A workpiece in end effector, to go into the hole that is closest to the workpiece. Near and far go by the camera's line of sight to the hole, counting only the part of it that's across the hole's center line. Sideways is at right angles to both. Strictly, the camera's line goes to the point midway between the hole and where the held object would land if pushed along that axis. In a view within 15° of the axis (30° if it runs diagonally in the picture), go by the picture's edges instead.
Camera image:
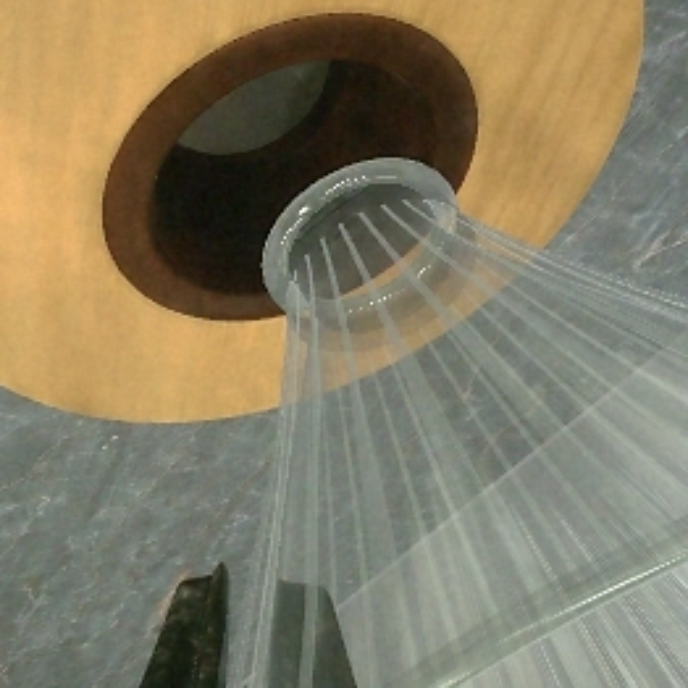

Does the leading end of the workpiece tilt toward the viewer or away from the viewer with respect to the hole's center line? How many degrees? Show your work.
Leading end at x=358, y=239
50 mm back along its center line: x=514, y=501
If it were straight, that would be at x=513, y=513
The difference has a component of 9.0 px toward the viewer
At about 3.04 px/mm, that's 9.0 / 3.04 = 3.0 mm
Its back end leans asin(3.0 / 50) = 3° that way, so its leading end points away from the viewer
=> away, 3 degrees

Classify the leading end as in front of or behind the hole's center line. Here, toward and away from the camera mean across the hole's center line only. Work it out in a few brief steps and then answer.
Leading end at x=358, y=239, hole at x=298, y=188
Gap along the axis ≈ 5.0 mm
Pushed straight in, it lands at x=347, y=218
Its miss has a component of 50.0 px away from the viewer
Scale that way ≈ 4.11 px/mm
Offset = 50.0 / 4.11 = 12.2 mm
=> behind

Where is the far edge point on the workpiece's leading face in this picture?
x=388, y=296

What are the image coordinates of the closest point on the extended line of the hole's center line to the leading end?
x=310, y=209

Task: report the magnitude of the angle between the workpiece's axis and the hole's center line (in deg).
4 degrees
